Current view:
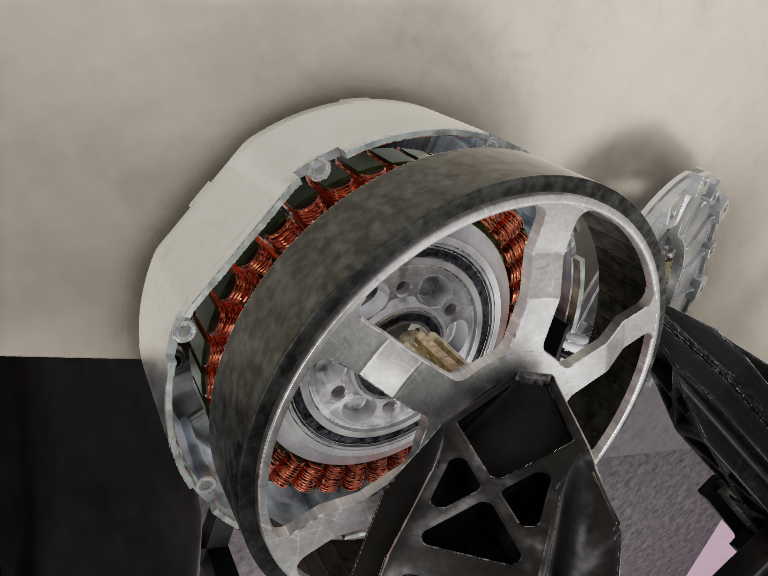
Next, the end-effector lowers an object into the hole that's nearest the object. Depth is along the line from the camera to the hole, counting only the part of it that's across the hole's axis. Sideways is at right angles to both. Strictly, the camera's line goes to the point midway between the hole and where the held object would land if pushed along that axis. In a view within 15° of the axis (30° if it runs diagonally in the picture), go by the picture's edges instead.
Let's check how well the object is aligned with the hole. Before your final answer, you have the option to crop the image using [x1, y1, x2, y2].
[330, 230, 540, 440]
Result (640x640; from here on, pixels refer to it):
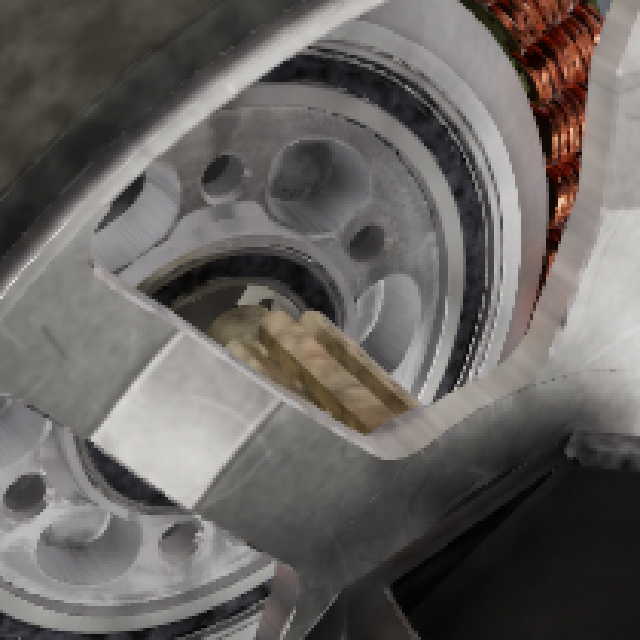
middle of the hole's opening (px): [216, 383]
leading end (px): [236, 343]
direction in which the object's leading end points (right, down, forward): [-0.49, -0.44, 0.75]
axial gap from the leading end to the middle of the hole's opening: 2 mm
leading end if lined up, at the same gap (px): [231, 398]
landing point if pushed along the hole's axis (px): [221, 328]
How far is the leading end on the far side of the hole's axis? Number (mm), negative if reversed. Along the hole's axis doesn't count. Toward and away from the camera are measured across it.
-3
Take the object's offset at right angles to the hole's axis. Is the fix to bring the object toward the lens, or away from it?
Away from the lens, 3 mm.
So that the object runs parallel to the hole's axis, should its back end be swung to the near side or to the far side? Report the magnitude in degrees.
near side, 1°
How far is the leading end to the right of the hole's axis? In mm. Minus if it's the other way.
3
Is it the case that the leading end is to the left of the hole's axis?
no
